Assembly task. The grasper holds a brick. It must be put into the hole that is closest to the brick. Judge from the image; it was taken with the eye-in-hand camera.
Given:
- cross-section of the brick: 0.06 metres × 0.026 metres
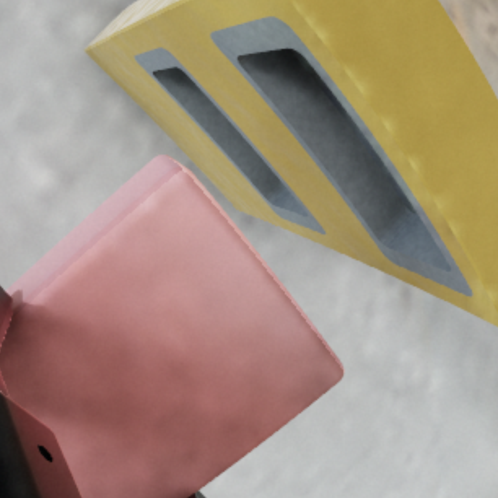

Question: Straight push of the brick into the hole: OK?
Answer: Not yet. Tilt the brick's tail end 6° right and 5° to the near side, pivoting on its leading end. Turn it 4° clockwise, as seen from its tail end. Then slide it straight in.
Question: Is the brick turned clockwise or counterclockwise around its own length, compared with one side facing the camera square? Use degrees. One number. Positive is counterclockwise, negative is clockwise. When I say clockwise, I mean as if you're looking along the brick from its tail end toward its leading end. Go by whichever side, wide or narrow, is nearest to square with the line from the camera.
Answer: -23
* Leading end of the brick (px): (260, 260)
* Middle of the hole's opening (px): (349, 162)
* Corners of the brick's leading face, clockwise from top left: (164, 149), (185, 163), (351, 375), (312, 331)
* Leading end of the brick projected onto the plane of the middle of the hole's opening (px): (351, 162)
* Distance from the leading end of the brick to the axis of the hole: 0.7 mm
